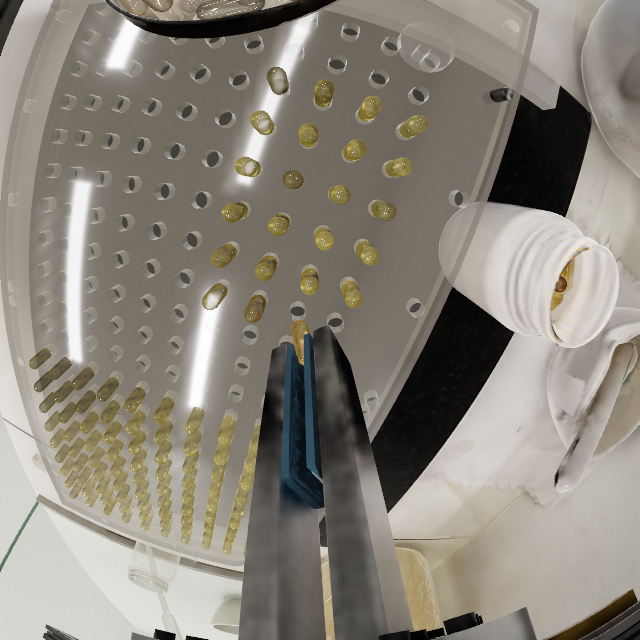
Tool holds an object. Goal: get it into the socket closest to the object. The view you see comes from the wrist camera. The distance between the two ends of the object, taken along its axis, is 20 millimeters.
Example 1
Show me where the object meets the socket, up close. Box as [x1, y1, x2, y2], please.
[240, 250, 340, 350]
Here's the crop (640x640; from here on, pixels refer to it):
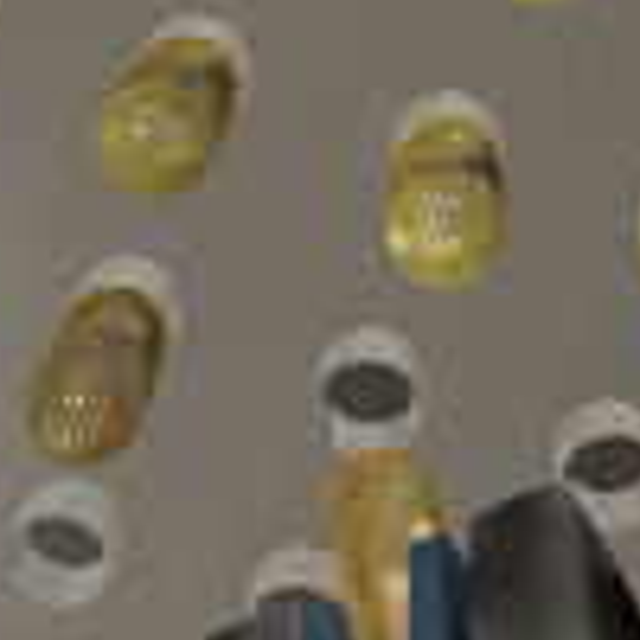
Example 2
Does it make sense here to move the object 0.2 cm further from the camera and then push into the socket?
No. That move goes the wrong way. Tilt the object's rear end 13° to the left and 20° nearer to the camera, pivoting on its leading end. Move the object 0.2 cm nearer to the camera. Then slide it straight in.
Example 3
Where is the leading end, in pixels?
(370, 464)
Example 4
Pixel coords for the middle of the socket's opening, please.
(367, 410)
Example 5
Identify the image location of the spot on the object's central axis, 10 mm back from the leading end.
(400, 593)
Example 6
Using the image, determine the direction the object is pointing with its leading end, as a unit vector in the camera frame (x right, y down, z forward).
[-0.21, -0.69, 0.69]
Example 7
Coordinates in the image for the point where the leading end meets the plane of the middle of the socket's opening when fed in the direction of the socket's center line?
(373, 436)
